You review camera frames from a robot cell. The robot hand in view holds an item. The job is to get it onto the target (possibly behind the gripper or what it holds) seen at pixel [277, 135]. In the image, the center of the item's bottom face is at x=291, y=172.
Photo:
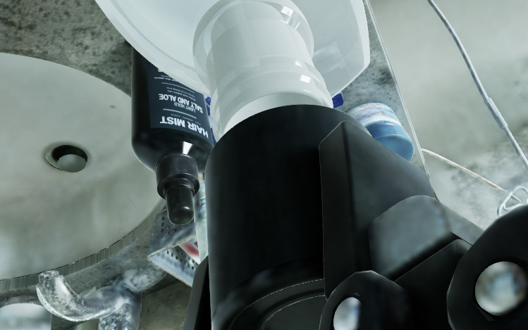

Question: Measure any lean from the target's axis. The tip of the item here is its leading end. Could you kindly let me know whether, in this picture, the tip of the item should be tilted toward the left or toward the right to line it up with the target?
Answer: The tip should be tilted toward the left.

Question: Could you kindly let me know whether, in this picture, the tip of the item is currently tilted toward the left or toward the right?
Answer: The tip is tilted toward the right.

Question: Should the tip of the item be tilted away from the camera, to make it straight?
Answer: No

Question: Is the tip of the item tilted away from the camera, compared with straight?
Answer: Yes

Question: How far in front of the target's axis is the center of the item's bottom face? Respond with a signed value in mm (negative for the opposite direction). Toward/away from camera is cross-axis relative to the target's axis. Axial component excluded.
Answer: 12.9

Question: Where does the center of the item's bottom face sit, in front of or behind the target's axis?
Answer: In front

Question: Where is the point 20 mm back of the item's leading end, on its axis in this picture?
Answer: x=304, y=240

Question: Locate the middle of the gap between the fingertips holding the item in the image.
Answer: x=298, y=218

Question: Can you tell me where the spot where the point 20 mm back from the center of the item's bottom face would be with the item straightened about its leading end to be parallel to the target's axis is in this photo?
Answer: x=312, y=242

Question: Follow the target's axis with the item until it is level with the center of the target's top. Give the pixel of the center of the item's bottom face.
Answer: x=270, y=103

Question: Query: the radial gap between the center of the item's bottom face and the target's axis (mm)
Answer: 12.9
